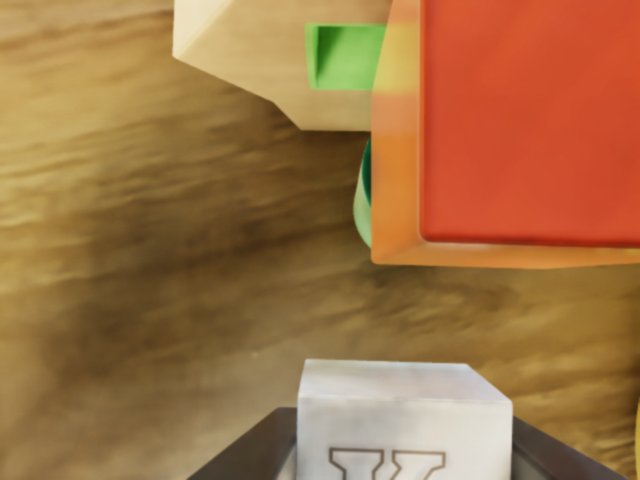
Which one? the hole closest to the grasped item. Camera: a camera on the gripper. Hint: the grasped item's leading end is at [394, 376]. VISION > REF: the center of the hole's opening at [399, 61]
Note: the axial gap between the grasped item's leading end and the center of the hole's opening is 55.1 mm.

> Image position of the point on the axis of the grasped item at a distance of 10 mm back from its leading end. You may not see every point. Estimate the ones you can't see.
[392, 438]

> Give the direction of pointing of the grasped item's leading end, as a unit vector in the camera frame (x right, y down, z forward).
[0.03, -1.00, 0.02]

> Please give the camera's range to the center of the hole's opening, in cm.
12.3 cm

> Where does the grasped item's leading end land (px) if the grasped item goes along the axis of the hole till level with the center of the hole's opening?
[397, 43]

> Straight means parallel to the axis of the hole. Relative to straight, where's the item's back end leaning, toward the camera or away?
It's leaning away from the camera.

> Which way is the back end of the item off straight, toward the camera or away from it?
Away from the camera, by 3°.

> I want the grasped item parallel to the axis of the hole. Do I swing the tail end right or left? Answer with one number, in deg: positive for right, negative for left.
1

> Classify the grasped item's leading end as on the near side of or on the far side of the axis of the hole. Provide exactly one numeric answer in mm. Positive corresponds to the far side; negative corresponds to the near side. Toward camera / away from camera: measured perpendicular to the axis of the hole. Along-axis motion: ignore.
-8.8

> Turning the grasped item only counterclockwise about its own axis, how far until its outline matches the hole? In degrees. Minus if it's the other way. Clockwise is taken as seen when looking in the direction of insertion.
0

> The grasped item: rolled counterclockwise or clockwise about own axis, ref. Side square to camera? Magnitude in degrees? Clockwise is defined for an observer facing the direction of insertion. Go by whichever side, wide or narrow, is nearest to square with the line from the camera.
clockwise, 6°
